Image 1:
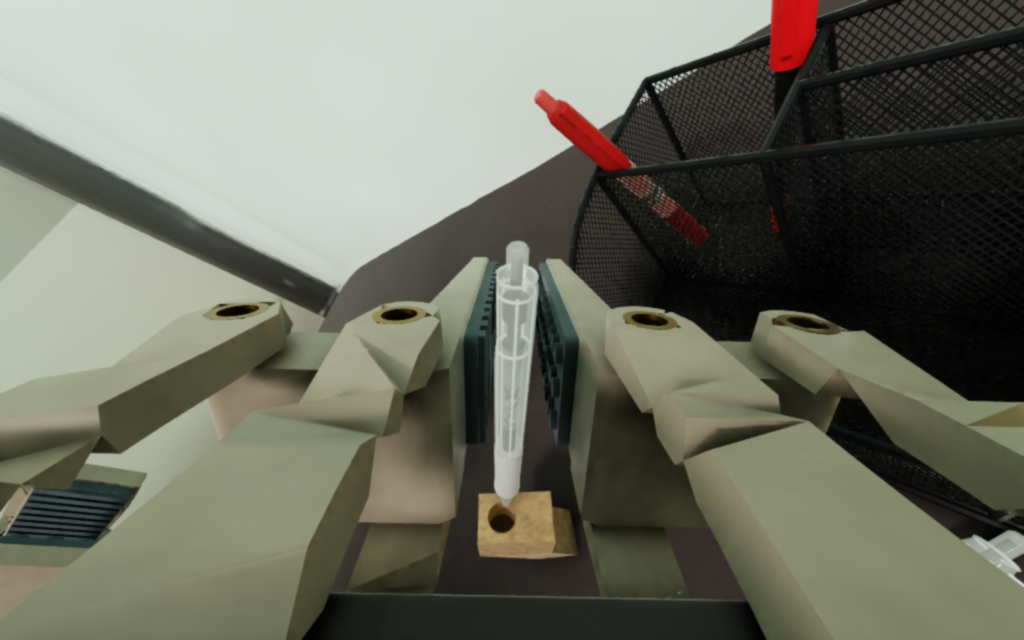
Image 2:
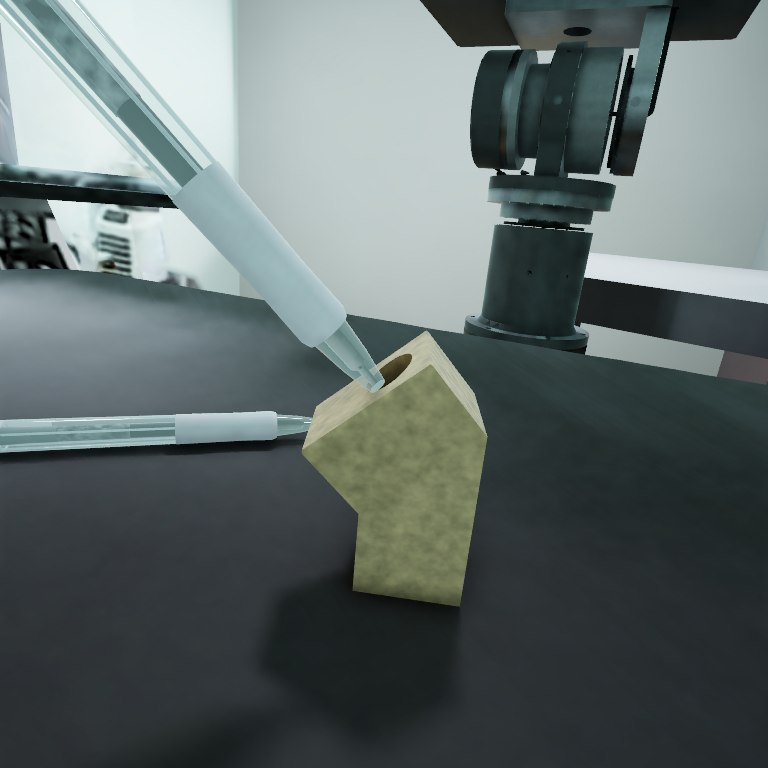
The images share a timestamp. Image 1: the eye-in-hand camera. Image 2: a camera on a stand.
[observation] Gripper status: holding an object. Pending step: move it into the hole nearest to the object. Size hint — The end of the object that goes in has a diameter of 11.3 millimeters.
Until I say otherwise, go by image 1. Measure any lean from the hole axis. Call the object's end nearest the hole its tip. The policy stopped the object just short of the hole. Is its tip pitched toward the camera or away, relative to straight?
Its tip is pitched toward the camera.

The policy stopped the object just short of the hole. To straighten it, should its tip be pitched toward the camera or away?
Its tip should be pitched away from the camera.

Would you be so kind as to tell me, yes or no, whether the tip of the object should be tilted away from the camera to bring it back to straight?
Yes

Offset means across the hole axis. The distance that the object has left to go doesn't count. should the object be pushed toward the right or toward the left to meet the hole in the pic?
toward the left

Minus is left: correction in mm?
-2.2 mm

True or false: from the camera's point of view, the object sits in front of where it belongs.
False

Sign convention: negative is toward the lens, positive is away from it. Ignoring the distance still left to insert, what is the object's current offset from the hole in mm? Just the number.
6.5

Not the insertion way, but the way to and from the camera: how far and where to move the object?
6.5 mm closer to the camera
